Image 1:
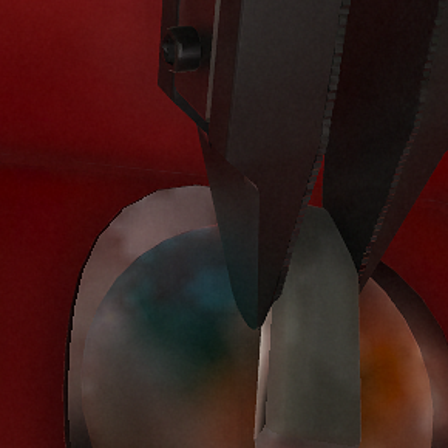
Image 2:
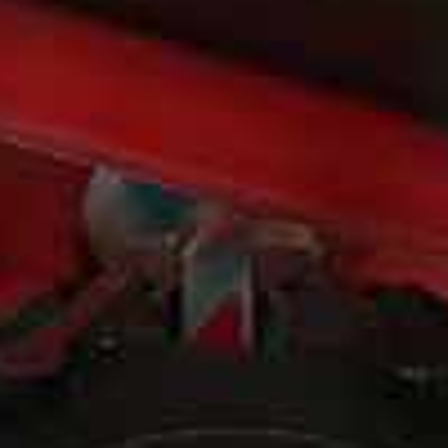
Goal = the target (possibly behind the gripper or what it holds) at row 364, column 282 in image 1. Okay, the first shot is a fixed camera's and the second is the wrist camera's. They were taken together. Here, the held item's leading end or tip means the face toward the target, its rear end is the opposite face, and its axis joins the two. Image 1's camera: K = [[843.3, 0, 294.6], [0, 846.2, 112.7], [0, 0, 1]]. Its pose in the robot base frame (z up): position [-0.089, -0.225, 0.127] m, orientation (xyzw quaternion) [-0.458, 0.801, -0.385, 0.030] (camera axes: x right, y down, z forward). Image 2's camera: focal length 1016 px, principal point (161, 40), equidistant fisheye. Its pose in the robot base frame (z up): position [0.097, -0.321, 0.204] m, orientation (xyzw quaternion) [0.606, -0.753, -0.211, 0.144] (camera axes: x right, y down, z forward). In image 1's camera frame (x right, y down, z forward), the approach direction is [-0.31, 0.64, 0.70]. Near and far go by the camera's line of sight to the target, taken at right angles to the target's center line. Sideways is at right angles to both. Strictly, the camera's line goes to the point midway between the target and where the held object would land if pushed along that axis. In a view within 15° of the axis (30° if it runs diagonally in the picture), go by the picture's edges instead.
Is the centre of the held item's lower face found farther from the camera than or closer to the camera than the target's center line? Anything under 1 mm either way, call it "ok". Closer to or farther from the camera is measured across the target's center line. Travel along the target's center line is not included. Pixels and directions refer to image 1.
ok
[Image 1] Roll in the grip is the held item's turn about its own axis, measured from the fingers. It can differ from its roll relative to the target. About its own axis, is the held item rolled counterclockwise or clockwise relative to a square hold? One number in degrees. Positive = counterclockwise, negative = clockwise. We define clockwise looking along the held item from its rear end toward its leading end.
-27
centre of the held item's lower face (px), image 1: (300, 339)
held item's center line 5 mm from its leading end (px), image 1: (311, 323)
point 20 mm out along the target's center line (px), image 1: (326, 299)
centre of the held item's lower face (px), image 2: (204, 263)
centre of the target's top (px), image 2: (204, 238)
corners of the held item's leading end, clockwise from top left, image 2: (216, 203), (263, 222), (192, 316), (148, 300)
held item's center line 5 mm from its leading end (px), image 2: (203, 277)
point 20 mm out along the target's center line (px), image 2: (204, 294)
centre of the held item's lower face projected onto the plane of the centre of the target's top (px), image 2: (204, 239)
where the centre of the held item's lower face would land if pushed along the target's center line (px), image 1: (282, 366)
